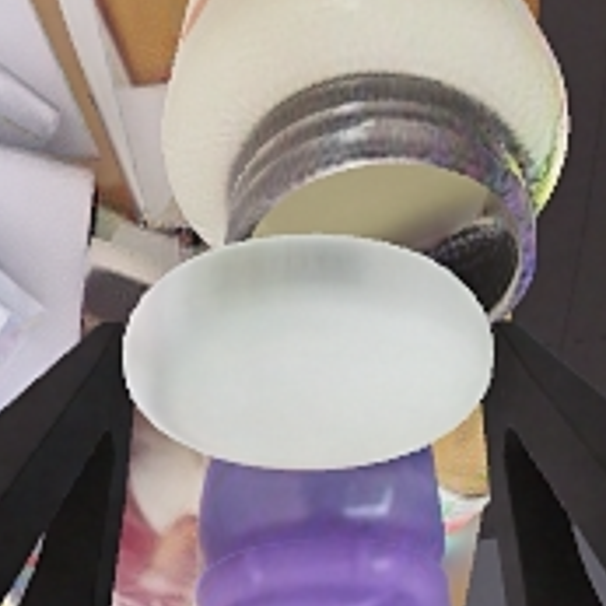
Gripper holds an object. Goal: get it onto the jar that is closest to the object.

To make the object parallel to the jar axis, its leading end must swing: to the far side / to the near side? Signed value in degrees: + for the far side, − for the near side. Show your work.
If it were straight, the object would be seen about 49° from end-on
It's seen about 59° from end-on
Its tail end leans 59 - 49 = 10° to the far side, so its leading end points to the near side
Answer: +10
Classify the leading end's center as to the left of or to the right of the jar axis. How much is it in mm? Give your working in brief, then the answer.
Leading end at (307, 322), jar at (384, 274)
Gap along the axis ≈ 9.6 mm
Pushed straight on, it lands at (306, 274)
Its miss has a component of 78.2 px left
Scale that way ≈ 6.61 px/mm
Offset = 78.2 / 6.61 = 11.8 mm
Answer: 11.8 mm left
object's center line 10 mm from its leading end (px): (308, 384)
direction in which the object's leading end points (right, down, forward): [0.00, -0.70, 0.72]
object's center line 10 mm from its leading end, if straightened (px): (309, 377)
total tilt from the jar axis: 10°
